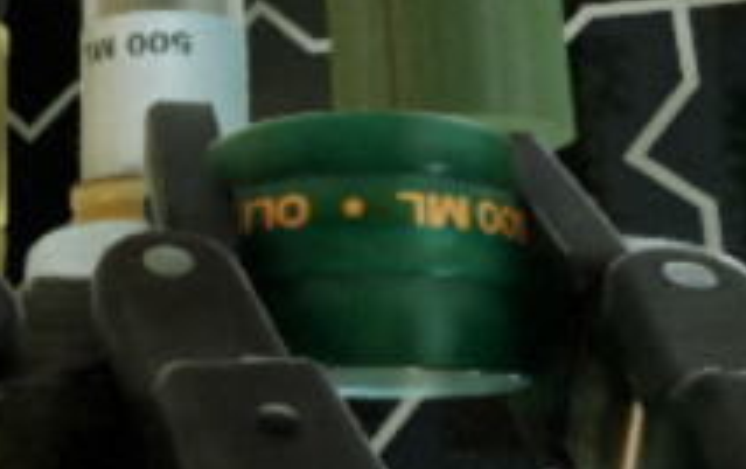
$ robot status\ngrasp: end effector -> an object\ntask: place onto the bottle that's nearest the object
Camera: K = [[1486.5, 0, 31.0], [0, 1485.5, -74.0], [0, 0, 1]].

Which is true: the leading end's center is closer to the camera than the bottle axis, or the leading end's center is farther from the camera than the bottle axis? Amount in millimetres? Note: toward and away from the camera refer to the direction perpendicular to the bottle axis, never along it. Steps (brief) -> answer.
Leading end at (358, 147), bottle at (453, 141)
Gap along the axis ≈ 3.1 mm
Pushed straight on, it lands at (356, 117)
Its miss has a component of 27.6 px closer to the camera
Scale that way ≈ 2.09 px/mm
Offset = 27.6 / 2.09 = 13.2 mm
Answer: closer, 13.2 mm
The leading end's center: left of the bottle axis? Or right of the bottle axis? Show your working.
Leading end at (358, 147), bottle at (453, 141)
Gap along the axis ≈ 3.1 mm
Pushed straight on, it lands at (356, 117)
Its miss has a component of 94.8 px left
Scale that way ≈ 9.75 px/mm
Offset = 94.8 / 9.75 = 9.7 mm
Answer: left
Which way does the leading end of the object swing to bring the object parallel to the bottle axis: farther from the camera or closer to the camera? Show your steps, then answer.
If it were straight, the object would be seen about 78° from end-on
It's seen about 76° from end-on
Its back end leans 78 - 76 = 2° closer to the camera, so its leading end points farther from the camera
Answer: closer
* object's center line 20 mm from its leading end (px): (368, 350)
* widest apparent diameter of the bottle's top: 242 px
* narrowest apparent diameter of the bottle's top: 50 px
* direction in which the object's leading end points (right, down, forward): [0.03, -0.93, 0.37]
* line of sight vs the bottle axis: 78 degrees
